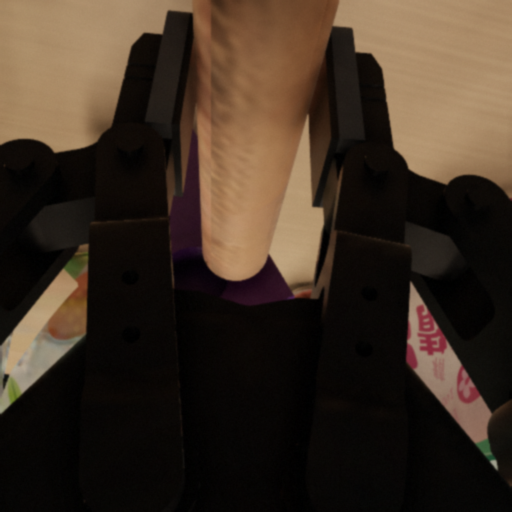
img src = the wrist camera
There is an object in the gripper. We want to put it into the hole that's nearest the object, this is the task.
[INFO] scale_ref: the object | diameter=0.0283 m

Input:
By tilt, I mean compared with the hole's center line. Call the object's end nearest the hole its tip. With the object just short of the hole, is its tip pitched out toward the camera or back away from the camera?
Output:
Back away from the camera

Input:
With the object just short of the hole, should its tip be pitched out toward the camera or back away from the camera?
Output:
Out toward the camera

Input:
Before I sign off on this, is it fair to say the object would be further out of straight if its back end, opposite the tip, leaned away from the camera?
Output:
No

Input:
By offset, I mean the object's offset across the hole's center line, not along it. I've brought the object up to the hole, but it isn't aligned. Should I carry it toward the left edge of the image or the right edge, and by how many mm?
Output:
The left edge, 18.4 mm

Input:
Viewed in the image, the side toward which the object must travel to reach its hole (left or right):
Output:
Left

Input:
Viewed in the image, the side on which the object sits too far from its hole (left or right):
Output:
Right

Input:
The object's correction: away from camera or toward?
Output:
Toward the camera.

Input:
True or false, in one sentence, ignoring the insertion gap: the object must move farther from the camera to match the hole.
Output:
False, it must not move farther from the camera.
